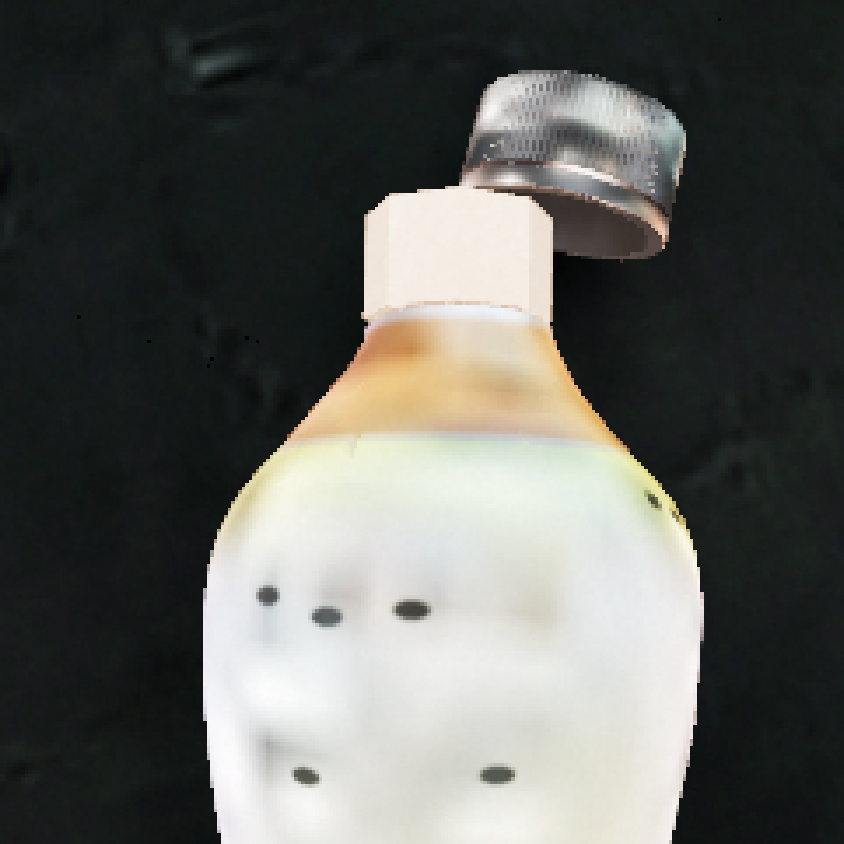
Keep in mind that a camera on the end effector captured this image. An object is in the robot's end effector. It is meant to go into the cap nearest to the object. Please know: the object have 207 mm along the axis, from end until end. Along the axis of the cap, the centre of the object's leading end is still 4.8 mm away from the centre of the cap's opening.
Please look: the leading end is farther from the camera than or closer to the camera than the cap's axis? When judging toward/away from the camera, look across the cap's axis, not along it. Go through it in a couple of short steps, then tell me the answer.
Leading end at (459, 215), cap at (560, 223)
Gap along the axis ≈ 4.8 mm
Pushed straight in, it lands at (466, 184)
Its miss has a component of 17.3 px closer to the camera
Scale that way ≈ 2.05 px/mm
Offset = 17.3 / 2.05 = 8.4 mm
Answer: closer

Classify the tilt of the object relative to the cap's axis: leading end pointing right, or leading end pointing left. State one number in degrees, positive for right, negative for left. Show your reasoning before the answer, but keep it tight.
Leading end at (459, 215)
50 mm back along its center line: (452, 568)
If it were straight, that would be at (381, 560)
The difference has a component of 70.5 px right
At about 7.31 px/mm, that's 70.5 / 7.31 = 9.6 mm
Its tail end leans asin(9.6 / 50) = 11° that way, so its leading end points left
Answer: -11

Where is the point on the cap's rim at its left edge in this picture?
(470, 203)

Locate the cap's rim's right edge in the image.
(648, 246)

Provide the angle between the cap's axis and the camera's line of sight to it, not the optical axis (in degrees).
73°
